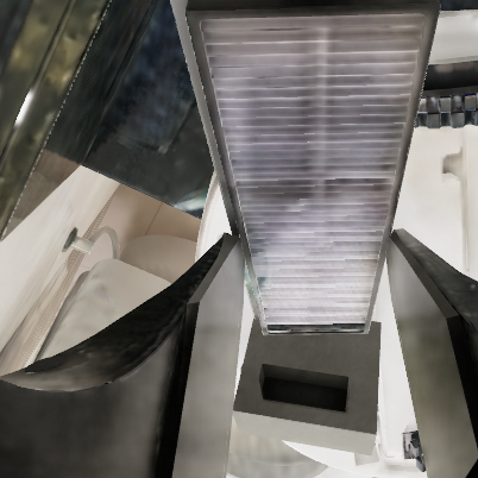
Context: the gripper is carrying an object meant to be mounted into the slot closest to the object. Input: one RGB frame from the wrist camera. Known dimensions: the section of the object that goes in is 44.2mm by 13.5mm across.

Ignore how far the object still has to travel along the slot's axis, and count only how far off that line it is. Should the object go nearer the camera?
No
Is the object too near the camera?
Yes
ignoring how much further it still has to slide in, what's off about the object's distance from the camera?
it's too close
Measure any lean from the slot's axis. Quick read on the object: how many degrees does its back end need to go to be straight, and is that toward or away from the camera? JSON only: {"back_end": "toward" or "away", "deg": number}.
{"back_end": "away", "deg": 5}
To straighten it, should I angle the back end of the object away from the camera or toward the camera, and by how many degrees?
Away from the camera, 5 degrees
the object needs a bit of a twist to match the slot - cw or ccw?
cw
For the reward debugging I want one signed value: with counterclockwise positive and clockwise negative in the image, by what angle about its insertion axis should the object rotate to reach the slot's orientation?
-9°
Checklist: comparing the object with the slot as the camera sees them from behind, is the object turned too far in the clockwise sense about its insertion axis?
No
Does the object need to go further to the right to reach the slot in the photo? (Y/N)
N
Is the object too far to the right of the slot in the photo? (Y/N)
Y
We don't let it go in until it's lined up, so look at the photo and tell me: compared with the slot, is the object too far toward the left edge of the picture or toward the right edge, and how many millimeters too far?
Toward the right edge, 5 mm
